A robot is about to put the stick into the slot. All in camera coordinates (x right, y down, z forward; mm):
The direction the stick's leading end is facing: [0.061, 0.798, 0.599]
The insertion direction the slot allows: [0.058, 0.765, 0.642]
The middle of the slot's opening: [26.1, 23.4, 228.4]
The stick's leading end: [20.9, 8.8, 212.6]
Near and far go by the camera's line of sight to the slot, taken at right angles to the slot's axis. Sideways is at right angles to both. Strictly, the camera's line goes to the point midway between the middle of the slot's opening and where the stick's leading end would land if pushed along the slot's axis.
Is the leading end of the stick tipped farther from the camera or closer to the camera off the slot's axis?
closer
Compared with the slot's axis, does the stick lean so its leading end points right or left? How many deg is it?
0°
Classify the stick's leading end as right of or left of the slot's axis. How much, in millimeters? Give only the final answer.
3.7 mm left
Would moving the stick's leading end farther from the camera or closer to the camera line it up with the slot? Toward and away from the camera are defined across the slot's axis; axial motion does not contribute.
farther
